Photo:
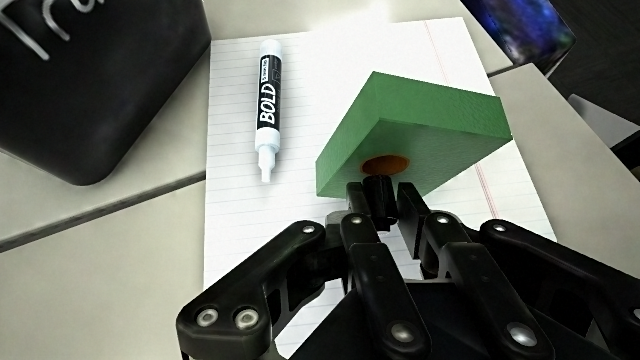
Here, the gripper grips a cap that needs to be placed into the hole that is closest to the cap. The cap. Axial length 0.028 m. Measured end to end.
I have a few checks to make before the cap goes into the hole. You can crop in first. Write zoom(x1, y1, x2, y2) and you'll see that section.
zoom(330, 140, 440, 250)
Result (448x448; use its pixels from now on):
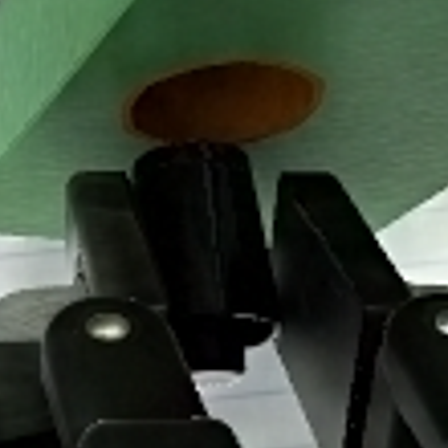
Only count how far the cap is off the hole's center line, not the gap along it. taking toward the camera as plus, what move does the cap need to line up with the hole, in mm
+11.0 mm
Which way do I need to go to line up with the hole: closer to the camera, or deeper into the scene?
Closer to the camera.
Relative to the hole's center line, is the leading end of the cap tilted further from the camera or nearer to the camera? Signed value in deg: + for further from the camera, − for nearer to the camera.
-0.8
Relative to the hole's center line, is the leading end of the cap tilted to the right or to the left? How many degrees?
Right, 1.3°
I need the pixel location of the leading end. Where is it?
(190, 162)
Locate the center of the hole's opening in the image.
(220, 106)
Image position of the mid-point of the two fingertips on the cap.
(194, 237)
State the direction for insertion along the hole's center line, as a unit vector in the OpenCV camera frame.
[-0.03, -0.91, 0.41]
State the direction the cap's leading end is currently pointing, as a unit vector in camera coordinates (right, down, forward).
[-0.01, -0.92, 0.40]
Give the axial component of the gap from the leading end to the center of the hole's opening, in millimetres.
2.1 mm
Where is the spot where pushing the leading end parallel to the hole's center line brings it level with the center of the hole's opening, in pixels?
(188, 148)
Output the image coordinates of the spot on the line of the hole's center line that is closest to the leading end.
(222, 121)
